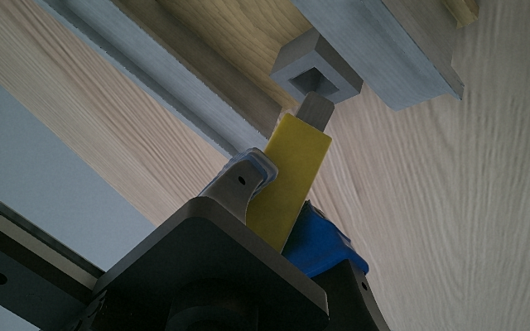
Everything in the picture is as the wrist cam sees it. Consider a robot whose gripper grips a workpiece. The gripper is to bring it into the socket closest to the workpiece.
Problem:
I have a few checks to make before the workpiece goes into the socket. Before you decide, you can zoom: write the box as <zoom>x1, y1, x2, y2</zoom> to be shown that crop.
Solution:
<zoom>210, 0, 430, 220</zoom>
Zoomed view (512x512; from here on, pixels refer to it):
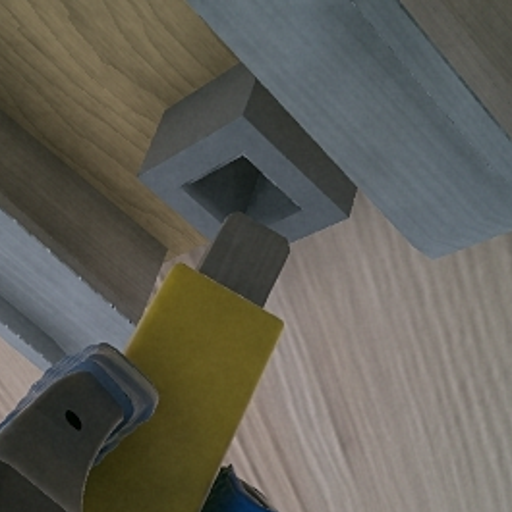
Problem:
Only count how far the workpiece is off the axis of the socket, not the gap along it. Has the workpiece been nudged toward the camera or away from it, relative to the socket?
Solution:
Toward it
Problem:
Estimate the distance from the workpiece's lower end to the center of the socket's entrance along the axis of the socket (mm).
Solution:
10.5 mm
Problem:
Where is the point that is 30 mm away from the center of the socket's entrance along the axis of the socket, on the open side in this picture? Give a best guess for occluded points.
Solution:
(193, 329)
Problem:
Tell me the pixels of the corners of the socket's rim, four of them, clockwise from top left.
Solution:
(183, 187), (241, 155), (298, 209), (239, 236)
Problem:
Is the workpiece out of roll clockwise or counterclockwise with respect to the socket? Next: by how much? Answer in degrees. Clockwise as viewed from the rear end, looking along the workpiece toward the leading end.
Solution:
counterclockwise, 23.9°
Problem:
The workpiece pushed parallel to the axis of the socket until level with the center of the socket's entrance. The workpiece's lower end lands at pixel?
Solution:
(267, 194)
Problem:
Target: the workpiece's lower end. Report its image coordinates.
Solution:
(252, 239)
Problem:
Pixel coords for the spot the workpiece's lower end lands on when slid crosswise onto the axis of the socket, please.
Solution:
(224, 242)
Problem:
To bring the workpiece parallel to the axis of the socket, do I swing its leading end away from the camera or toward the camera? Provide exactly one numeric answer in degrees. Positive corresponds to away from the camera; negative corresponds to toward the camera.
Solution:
-1.8
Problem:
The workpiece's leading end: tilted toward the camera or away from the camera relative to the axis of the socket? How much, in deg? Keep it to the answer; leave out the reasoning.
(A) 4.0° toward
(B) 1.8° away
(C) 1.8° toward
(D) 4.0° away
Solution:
B
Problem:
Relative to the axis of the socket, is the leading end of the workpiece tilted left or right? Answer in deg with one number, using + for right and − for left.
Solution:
6.5
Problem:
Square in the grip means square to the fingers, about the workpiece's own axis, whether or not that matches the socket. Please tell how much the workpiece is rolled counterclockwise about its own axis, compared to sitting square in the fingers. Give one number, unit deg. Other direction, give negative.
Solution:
21.5
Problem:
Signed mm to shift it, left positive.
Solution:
4.4 mm
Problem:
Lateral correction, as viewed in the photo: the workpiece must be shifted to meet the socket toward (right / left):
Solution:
Left
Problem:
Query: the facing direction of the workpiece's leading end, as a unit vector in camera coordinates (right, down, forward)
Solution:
[0.41, -0.76, 0.51]
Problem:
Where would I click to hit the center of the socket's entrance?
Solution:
(240, 198)
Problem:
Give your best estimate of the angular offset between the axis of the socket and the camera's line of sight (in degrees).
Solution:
49.2°
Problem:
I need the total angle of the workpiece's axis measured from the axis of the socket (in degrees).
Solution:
6.8°
